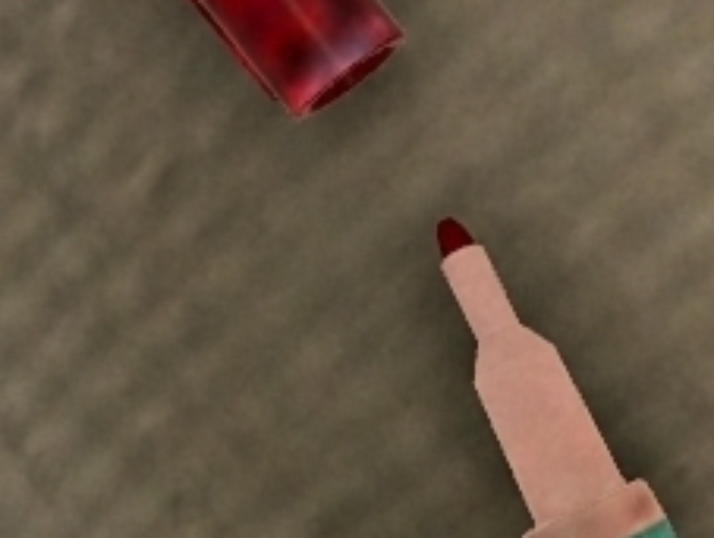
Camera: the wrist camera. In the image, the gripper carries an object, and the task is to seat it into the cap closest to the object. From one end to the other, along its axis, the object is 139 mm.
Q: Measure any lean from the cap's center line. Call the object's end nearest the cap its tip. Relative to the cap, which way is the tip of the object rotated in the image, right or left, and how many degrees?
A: Right, 11 degrees

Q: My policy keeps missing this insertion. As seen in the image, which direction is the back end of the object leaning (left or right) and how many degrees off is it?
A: Left, 11 degrees

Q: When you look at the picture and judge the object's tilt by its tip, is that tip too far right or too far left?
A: The tip is too far right.

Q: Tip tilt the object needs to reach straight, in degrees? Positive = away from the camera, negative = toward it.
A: -18°

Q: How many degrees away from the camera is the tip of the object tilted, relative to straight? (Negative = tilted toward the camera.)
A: 18°

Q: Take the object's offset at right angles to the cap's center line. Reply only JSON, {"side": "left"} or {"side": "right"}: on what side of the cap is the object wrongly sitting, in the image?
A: {"side": "left"}
